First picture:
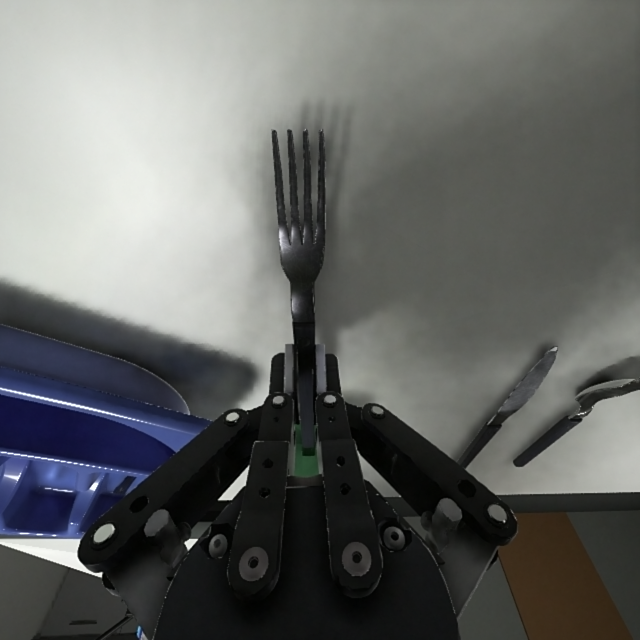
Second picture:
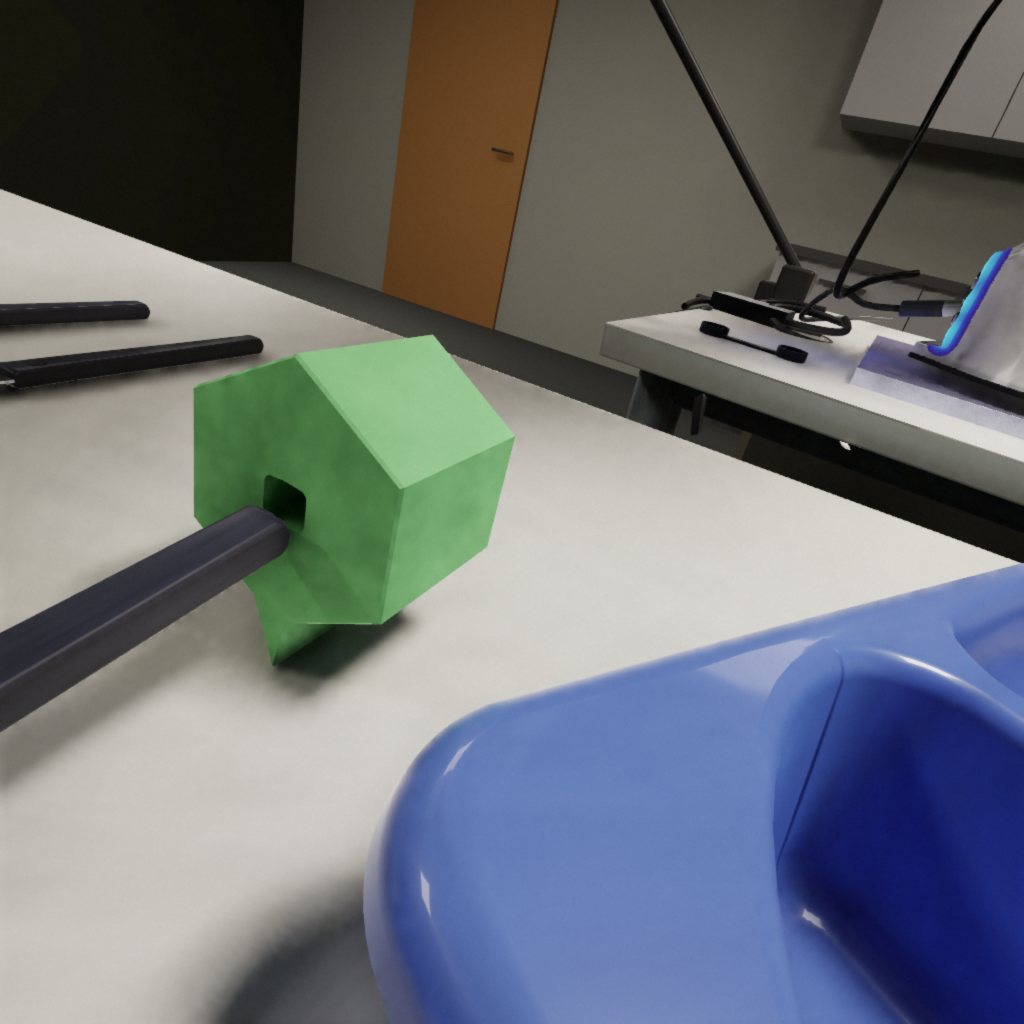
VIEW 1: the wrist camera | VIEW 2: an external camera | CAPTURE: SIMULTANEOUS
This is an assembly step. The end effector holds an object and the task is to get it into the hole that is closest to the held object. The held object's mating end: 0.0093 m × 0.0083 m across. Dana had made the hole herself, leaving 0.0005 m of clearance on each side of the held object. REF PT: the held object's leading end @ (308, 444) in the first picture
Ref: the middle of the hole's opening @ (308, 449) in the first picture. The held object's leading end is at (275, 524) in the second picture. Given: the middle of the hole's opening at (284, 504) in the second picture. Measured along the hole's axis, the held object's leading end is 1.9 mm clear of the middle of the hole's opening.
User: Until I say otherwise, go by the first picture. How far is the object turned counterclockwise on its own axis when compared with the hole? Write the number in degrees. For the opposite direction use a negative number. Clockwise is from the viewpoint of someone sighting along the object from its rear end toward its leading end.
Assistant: 1

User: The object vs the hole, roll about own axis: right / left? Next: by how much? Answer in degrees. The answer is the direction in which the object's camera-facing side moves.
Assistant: 1° right

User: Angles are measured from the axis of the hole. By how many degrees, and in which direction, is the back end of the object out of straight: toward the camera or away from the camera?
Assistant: 8°, away from the camera

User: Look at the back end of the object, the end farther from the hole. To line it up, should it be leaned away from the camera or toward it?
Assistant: Toward it

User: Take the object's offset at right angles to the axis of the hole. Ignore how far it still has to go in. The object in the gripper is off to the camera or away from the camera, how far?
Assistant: Away from the camera, 3 mm.

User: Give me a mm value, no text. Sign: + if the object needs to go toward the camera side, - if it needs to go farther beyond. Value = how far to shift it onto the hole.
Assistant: 3

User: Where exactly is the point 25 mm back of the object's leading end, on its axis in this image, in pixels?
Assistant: (307, 423)

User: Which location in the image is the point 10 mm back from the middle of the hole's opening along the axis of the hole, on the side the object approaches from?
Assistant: (308, 443)

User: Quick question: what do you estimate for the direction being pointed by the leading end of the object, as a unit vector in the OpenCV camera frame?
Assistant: [0.00, 0.81, 0.59]

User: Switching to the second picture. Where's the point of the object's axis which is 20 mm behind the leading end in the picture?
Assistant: (176, 581)

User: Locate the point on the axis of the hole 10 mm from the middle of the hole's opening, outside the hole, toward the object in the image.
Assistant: (238, 522)

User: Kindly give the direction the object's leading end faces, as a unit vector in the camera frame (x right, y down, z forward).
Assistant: [0.49, -0.43, 0.76]

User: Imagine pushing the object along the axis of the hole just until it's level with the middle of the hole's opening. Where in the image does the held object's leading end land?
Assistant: (283, 520)

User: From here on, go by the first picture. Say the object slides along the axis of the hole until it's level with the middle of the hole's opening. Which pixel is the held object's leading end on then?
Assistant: (308, 445)

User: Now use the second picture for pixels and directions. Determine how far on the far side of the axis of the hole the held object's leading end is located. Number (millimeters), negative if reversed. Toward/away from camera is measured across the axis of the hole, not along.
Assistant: 2

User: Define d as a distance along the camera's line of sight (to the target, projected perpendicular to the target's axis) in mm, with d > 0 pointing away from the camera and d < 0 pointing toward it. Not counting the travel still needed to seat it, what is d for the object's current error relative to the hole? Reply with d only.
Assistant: 2

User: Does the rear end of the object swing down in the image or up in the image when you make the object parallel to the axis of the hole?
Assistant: Up

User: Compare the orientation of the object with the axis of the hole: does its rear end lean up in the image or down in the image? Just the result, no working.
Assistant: Down
